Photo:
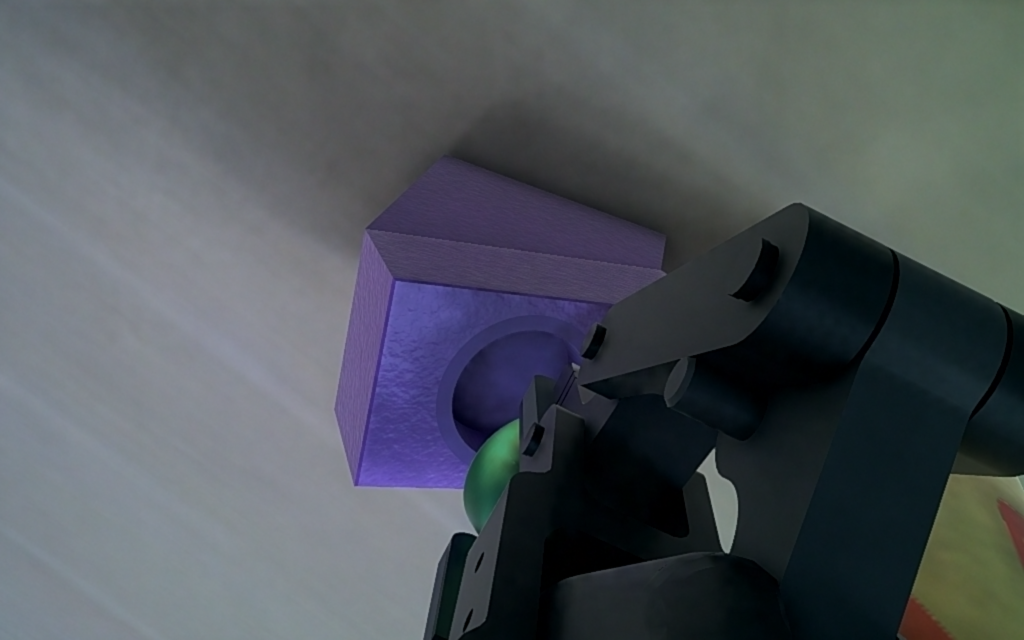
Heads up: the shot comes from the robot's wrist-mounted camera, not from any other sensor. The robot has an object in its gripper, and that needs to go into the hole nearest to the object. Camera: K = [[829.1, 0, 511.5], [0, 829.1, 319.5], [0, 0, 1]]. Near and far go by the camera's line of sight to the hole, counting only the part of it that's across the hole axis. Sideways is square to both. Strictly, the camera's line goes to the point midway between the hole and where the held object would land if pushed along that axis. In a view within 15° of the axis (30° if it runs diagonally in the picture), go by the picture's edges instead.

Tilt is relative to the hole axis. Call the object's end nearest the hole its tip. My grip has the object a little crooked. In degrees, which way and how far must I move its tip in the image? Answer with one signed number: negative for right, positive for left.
-4°

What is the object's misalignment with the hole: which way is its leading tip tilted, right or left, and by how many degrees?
Left, 4 degrees

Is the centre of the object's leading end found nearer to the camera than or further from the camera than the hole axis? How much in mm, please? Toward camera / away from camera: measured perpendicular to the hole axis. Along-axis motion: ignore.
Further, 1.1 mm

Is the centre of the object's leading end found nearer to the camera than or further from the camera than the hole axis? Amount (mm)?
Further, 1.1 mm

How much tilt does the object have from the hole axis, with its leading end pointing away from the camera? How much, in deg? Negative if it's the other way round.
-4

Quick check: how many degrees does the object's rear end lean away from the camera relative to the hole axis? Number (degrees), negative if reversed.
4

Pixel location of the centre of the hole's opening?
(522, 397)

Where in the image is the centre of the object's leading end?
(532, 477)

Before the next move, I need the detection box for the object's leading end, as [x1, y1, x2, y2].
[461, 409, 599, 540]

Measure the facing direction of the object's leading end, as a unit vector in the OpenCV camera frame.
[-0.39, -0.37, 0.84]

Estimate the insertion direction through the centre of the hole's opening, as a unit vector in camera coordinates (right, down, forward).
[-0.31, -0.36, 0.88]

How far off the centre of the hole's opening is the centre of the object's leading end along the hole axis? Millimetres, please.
25.5 mm

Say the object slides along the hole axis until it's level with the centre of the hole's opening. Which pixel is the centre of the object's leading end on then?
(496, 419)
